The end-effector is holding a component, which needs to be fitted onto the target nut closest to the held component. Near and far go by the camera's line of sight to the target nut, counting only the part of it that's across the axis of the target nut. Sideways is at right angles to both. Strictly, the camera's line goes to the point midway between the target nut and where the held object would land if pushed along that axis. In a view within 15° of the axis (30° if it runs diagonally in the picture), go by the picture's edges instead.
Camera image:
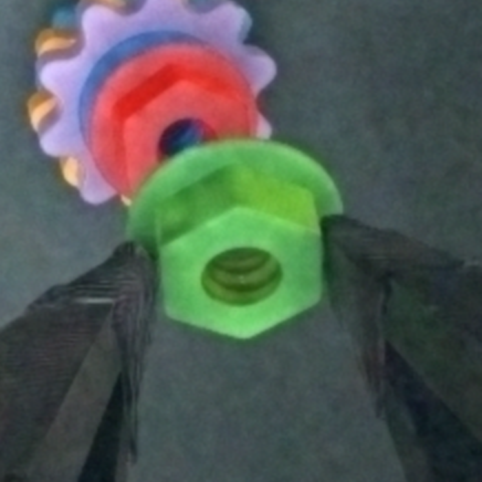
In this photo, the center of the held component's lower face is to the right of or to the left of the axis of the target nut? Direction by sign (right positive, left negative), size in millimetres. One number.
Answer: 0
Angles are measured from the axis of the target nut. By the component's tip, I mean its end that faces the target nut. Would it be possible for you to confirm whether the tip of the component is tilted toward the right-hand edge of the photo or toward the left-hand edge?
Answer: It is tilted toward the right-hand edge.
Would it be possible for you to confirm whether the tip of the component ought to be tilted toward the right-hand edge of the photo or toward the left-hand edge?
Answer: It ought to be tilted toward the left-hand edge.
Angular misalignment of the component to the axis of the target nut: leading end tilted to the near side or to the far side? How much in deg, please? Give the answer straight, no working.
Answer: 8° to the near side
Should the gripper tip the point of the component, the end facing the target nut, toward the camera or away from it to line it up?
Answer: Away from it
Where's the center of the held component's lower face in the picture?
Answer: [234, 220]
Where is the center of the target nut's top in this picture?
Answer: [188, 149]
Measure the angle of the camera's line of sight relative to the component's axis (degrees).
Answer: 41
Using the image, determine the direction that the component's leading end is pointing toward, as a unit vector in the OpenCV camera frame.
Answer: [-0.08, -0.59, 0.81]
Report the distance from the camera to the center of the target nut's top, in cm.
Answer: 18.4 cm
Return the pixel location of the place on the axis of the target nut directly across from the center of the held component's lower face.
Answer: [231, 220]
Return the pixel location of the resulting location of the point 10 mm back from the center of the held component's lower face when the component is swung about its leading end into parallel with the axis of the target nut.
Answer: [251, 249]
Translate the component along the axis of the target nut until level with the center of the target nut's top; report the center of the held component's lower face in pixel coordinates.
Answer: [190, 150]
